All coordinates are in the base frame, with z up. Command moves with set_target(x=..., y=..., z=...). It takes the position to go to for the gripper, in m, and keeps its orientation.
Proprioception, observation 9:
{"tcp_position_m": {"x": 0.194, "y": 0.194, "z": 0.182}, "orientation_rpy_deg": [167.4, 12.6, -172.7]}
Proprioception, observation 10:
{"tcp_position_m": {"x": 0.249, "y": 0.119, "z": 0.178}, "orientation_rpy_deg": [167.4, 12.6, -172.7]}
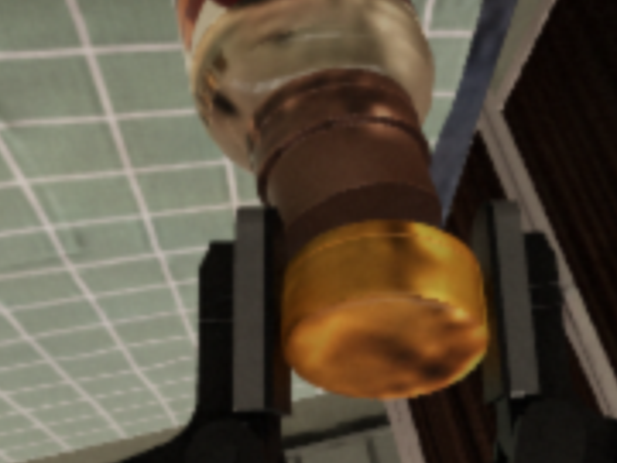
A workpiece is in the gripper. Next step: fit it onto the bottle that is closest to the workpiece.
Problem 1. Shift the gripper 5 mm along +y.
set_target(x=0.249, y=0.124, z=0.178)

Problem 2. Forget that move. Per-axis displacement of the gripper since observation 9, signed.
{"x": 0.055, "y": -0.075, "z": -0.004}
